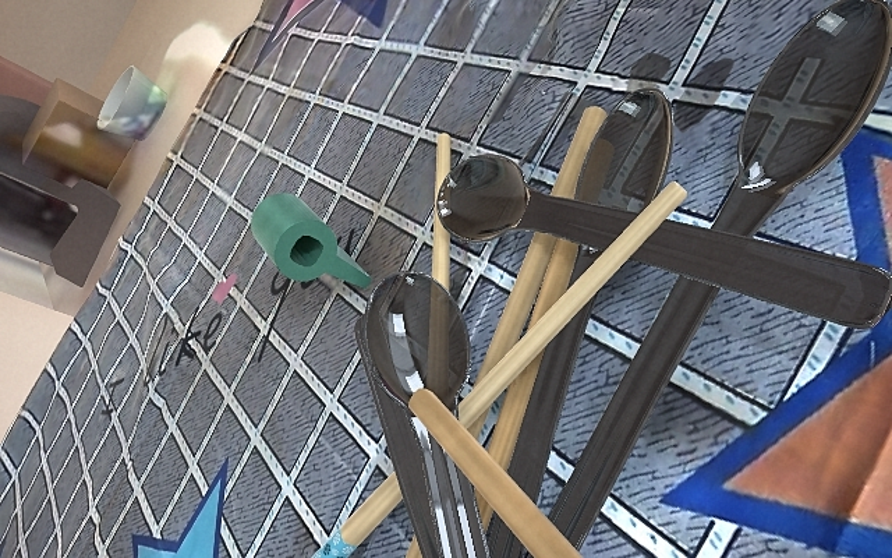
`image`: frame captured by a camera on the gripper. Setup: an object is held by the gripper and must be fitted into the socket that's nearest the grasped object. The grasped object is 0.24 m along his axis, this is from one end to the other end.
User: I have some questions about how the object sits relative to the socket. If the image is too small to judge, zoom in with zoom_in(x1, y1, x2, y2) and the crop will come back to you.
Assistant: zoom_in(190, 160, 520, 490)
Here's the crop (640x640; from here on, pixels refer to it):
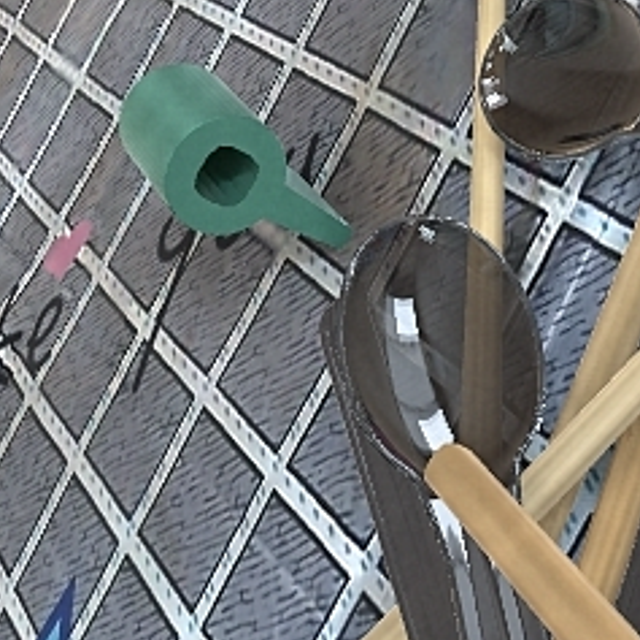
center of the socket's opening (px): [226, 176]
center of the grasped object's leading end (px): [446, 464]
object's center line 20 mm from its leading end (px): [505, 531]
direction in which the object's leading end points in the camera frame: [-0.43, -0.33, 0.84]
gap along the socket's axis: 120.6 mm
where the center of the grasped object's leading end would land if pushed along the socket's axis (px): [201, 171]

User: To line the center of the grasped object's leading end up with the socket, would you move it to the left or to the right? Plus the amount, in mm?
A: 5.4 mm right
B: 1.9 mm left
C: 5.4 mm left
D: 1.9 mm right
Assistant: A

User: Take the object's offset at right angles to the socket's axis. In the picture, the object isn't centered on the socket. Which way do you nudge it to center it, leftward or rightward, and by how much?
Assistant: Rightward, 5.4 mm

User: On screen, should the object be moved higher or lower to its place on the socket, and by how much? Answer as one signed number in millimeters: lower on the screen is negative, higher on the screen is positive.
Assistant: -2.3 mm

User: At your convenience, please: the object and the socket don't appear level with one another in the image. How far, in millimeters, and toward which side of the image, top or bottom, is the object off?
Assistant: Toward the top, 2.3 mm

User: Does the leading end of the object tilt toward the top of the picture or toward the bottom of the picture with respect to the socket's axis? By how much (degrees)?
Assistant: 4 degrees down

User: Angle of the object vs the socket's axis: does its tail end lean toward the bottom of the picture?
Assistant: no
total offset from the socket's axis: 5.8 mm
